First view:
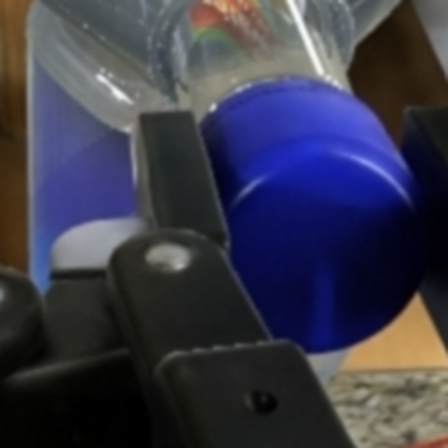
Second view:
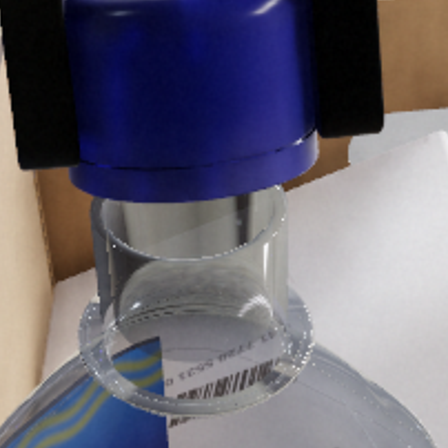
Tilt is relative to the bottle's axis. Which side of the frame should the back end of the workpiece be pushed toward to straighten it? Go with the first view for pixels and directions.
Left
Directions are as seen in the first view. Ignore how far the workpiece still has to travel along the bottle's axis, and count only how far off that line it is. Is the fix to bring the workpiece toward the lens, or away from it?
Toward the lens, 1.7 mm.
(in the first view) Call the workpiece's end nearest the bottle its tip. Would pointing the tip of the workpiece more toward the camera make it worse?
No
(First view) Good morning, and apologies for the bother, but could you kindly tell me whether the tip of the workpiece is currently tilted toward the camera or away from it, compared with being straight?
Away
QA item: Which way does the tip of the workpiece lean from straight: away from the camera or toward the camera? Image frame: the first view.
The tip leans 17° away from the camera.
